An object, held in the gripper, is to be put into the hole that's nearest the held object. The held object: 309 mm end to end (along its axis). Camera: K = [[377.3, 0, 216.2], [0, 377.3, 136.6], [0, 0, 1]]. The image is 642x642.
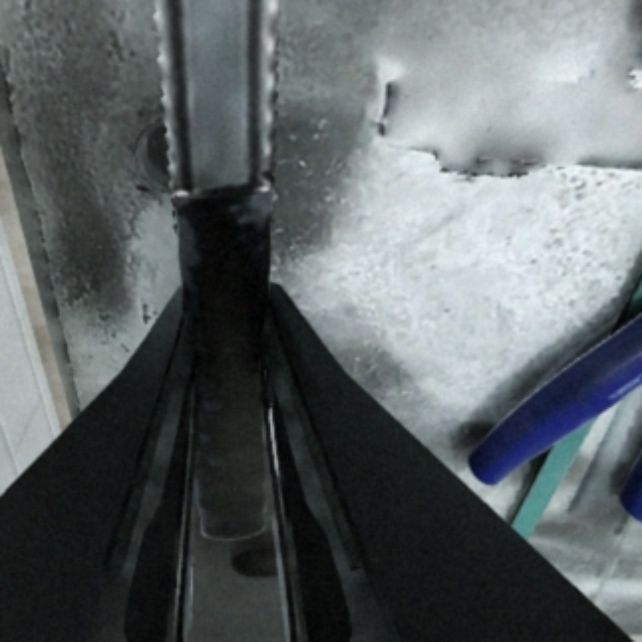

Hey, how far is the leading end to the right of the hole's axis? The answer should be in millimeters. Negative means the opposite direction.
-11.3
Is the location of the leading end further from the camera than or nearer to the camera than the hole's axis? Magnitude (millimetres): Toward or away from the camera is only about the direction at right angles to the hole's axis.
4.4 mm nearer
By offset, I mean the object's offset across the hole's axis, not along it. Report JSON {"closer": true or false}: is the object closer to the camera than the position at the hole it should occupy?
{"closer": true}
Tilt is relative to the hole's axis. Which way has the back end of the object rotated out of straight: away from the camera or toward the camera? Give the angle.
Toward the camera, 6°
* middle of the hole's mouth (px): (266, 552)
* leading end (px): (233, 530)
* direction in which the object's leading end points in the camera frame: [0.03, 0.91, 0.41]
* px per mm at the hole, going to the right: 3.0
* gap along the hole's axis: 19.2 mm
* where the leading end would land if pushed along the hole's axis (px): (233, 565)
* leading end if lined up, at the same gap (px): (268, 517)
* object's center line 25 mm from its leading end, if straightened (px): (233, 478)
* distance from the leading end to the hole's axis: 12.1 mm
